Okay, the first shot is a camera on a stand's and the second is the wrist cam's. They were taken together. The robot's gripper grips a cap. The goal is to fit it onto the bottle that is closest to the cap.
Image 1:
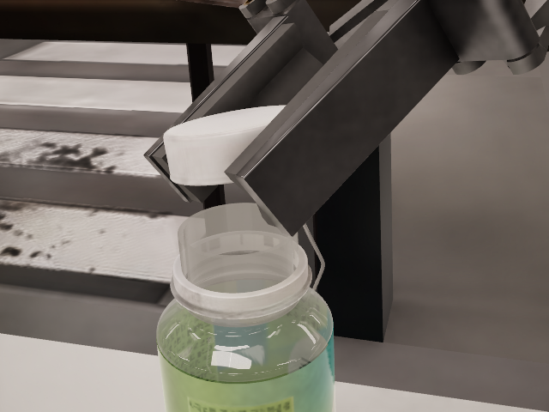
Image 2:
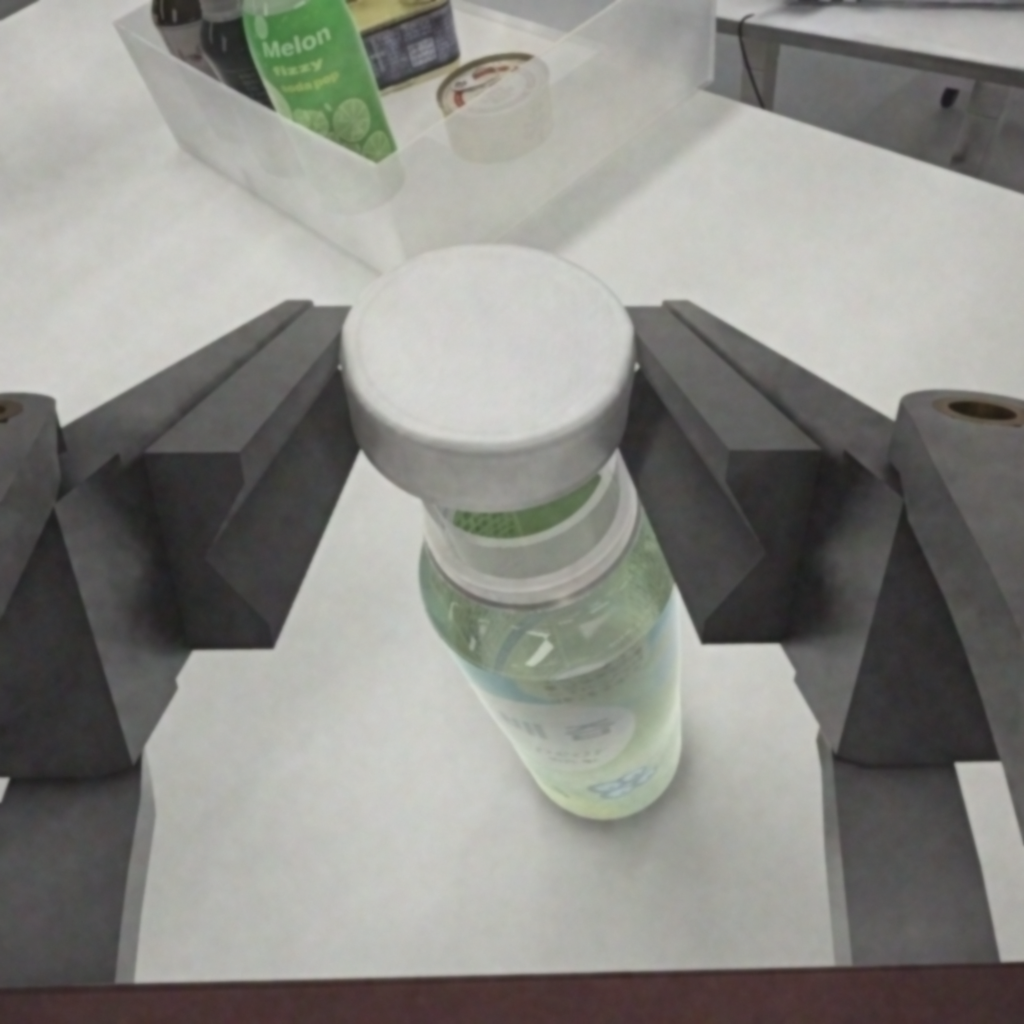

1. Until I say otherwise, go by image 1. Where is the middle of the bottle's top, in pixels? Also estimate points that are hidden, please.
(237, 228)

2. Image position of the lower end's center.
(242, 164)

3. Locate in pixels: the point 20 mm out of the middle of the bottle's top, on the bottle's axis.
(232, 164)

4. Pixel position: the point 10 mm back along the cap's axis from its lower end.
(235, 129)

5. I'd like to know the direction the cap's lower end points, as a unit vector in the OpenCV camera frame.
[0.16, 0.95, 0.27]

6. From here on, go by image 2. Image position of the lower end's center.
(489, 398)

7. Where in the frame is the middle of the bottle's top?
(514, 459)

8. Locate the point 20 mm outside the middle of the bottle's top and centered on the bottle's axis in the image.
(488, 379)

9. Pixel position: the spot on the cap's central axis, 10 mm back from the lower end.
(488, 348)

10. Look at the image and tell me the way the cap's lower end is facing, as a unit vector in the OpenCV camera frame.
[-0.01, 0.55, 0.83]

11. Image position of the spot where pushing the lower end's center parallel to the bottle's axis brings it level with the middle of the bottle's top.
(513, 473)

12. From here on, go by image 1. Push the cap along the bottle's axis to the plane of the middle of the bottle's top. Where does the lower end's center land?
(246, 225)

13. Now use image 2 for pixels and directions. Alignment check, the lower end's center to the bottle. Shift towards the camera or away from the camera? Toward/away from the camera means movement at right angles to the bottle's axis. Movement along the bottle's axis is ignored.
Away

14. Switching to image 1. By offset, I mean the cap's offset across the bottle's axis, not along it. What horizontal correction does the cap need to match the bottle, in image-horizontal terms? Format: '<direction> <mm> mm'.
left 2.6 mm

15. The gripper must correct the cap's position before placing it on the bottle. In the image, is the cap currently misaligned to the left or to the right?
To the right
